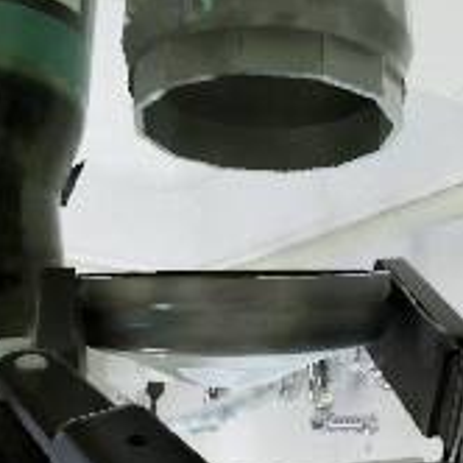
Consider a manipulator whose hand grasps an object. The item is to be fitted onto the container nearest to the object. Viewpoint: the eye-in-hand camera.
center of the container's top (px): (266, 131)
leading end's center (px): (227, 273)
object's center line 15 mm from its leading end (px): (227, 344)
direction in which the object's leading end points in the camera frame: [-0.01, -1.00, 0.05]
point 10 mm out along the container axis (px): (264, 174)
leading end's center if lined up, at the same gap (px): (258, 278)
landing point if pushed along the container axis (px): (236, 124)

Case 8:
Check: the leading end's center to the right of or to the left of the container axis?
left

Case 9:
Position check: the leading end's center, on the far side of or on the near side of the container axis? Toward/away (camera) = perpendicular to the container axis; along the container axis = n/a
near side

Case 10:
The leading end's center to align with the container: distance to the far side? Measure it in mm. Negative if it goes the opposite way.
3.4

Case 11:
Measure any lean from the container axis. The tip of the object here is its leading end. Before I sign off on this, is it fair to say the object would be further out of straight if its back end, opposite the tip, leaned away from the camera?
Yes

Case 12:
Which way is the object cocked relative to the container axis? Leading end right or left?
left

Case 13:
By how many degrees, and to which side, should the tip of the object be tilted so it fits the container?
4.4° to the right
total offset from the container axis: 7.5 mm
